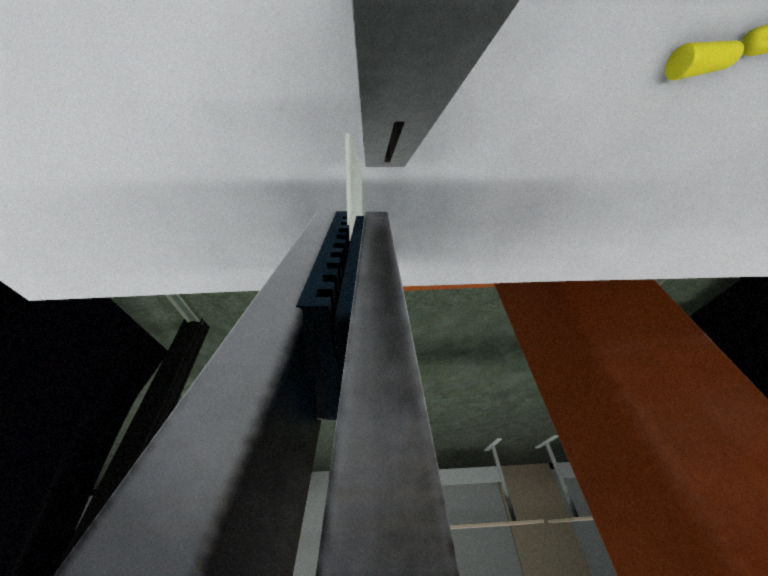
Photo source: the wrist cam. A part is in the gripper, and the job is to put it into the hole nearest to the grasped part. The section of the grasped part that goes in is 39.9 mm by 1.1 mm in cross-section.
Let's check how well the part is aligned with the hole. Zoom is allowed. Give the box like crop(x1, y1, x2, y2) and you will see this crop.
crop(280, 70, 450, 240)
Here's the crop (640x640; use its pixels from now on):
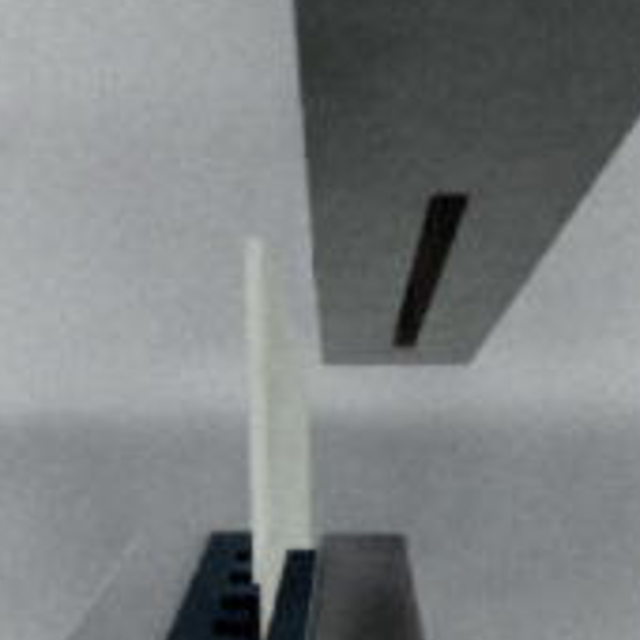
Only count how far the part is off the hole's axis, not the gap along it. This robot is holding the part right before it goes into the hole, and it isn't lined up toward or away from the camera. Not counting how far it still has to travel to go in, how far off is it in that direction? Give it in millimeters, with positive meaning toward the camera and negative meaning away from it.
-2.2 mm
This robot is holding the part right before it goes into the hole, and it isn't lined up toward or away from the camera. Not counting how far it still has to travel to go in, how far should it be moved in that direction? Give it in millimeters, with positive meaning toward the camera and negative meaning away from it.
+2.2 mm
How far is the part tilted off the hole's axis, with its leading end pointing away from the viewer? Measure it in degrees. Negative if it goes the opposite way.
-1
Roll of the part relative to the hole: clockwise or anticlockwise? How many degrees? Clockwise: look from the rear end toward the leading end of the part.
2° anticlockwise
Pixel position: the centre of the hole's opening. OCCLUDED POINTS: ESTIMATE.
(420, 291)
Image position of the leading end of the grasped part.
(284, 313)
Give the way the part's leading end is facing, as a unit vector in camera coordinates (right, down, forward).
[0.01, -0.96, -0.26]
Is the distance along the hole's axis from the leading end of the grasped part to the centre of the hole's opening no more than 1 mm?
Yes
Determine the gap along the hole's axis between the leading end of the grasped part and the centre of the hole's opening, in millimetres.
0.9
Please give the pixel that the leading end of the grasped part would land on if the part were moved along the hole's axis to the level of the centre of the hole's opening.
(283, 300)
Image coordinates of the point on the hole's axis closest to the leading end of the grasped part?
(420, 305)
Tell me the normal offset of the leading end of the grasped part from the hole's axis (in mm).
9.9
